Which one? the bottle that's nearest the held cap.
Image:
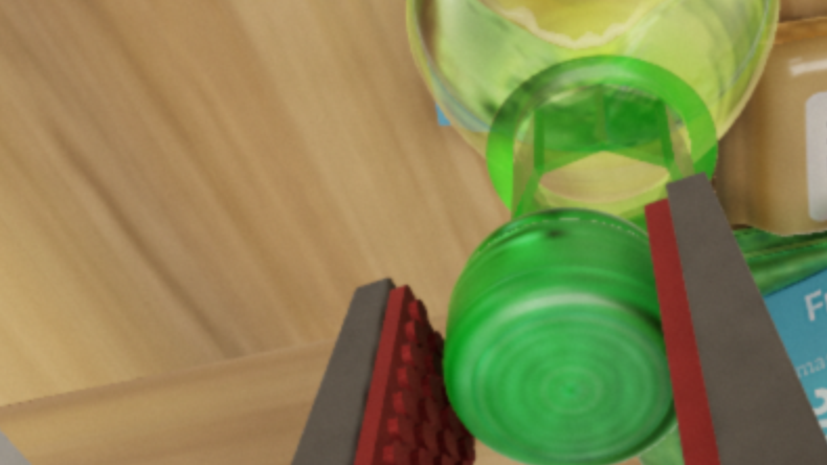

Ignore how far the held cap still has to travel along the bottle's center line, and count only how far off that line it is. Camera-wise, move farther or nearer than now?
Nearer
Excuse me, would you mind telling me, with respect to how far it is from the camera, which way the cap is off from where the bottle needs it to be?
Too far from the camera
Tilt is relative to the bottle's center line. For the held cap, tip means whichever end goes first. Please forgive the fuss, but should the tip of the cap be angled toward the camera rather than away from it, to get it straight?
Yes
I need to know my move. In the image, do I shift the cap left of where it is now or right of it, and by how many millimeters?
Right of it, 6 mm
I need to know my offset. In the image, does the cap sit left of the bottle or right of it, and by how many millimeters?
Left of it, 6 mm
